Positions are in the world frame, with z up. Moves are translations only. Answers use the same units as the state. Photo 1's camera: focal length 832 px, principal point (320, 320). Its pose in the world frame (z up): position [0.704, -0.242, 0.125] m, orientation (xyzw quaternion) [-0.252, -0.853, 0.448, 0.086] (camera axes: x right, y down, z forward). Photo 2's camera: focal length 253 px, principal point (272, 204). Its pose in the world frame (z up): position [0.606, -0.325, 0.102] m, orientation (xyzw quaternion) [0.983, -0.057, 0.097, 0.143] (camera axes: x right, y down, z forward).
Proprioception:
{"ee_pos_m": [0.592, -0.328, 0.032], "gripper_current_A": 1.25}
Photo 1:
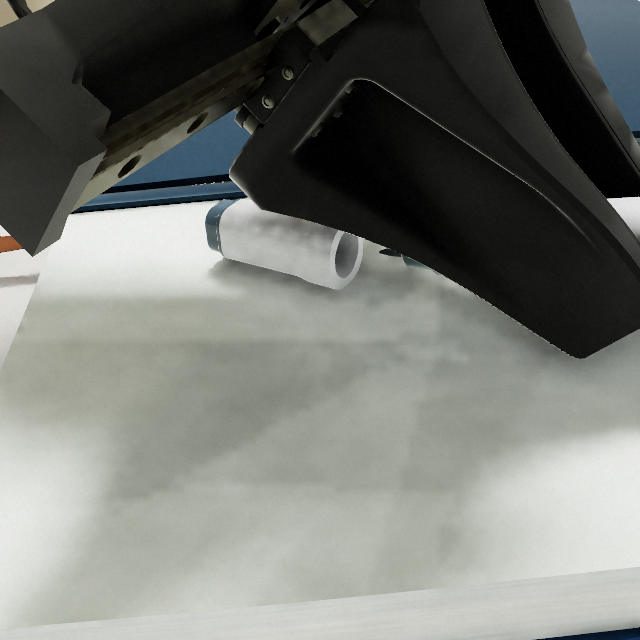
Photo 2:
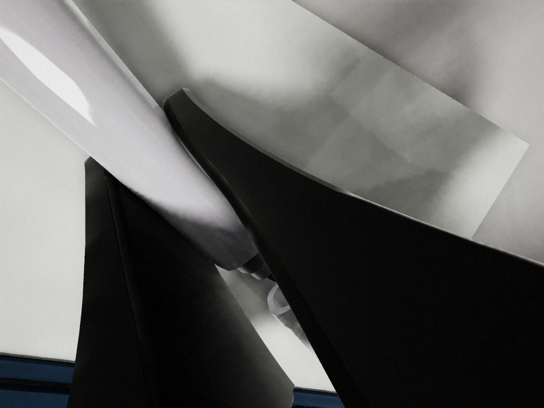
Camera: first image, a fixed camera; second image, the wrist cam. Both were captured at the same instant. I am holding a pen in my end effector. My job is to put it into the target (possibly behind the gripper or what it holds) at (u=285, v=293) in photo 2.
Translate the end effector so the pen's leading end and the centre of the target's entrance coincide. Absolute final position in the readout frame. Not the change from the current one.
[0.596, -0.336, 0.029]
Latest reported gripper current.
1.25 A
